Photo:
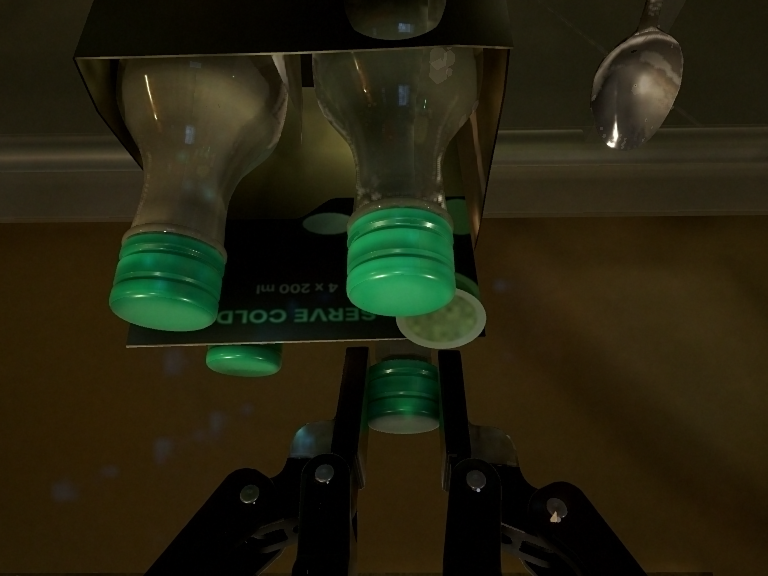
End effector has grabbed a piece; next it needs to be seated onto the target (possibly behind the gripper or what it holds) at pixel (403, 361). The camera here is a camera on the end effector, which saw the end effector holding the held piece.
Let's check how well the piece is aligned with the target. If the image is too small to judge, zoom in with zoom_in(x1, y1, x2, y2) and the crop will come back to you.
zoom_in(350, 340, 460, 450)
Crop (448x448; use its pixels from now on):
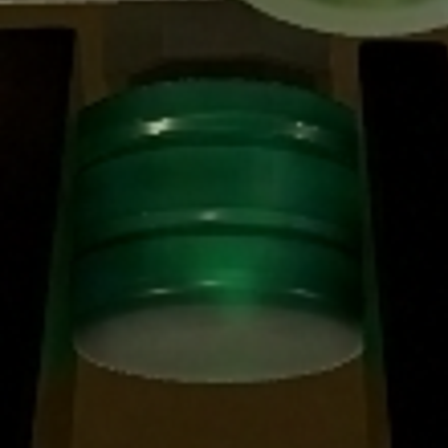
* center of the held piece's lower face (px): (217, 135)
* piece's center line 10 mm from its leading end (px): (216, 254)
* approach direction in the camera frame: [0.00, -0.91, 0.41]
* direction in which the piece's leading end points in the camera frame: [0.03, -0.85, 0.52]
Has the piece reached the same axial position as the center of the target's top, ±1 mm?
no
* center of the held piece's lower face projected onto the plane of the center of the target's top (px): (216, 74)
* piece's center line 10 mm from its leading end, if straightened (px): (219, 258)
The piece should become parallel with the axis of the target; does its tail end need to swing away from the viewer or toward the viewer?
away
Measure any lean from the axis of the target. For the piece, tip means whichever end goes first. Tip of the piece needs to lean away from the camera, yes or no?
No
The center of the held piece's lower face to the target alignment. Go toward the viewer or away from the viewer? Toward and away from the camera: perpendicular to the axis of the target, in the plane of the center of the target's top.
away
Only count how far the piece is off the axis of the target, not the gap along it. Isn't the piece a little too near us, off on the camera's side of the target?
Yes
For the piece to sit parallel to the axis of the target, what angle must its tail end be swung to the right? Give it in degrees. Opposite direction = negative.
+1.5
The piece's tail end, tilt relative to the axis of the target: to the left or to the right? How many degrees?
1.5 deg left
